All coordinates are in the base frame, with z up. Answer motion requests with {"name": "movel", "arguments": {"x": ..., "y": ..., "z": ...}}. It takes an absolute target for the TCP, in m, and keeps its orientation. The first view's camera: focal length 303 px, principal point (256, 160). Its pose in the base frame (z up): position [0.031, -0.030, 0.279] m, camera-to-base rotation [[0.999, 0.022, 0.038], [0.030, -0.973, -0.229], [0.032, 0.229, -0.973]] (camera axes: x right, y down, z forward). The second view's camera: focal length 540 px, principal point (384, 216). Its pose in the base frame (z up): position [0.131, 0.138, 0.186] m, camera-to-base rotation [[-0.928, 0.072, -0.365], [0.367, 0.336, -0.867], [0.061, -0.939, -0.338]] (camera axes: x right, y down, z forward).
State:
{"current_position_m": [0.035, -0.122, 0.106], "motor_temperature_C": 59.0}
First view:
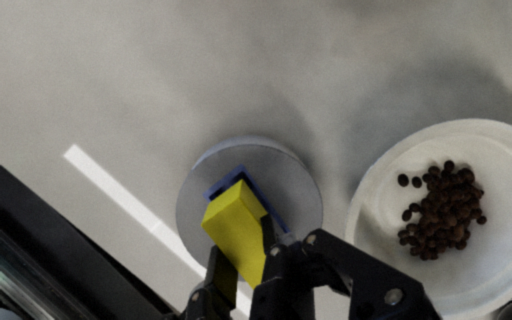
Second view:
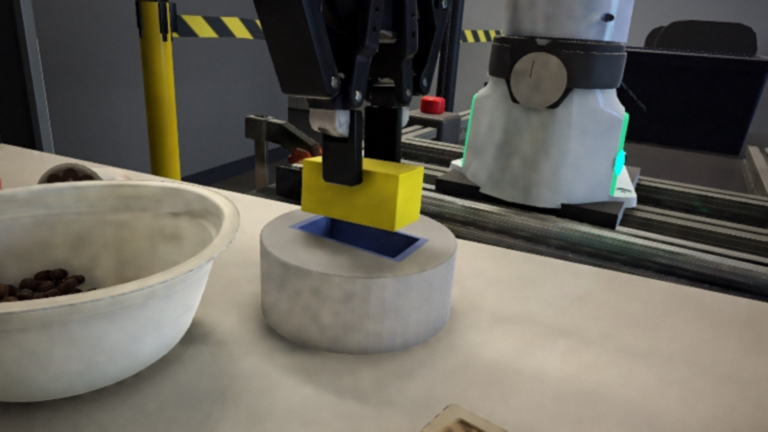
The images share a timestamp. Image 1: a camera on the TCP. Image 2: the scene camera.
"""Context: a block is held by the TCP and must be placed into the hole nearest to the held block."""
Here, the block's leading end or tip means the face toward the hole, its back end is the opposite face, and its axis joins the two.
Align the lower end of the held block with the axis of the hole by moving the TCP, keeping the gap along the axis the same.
{"name": "movel", "arguments": {"x": 0.035, "y": -0.122, "z": 0.106}}
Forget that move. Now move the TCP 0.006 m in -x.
{"name": "movel", "arguments": {"x": 0.029, "y": -0.122, "z": 0.106}}
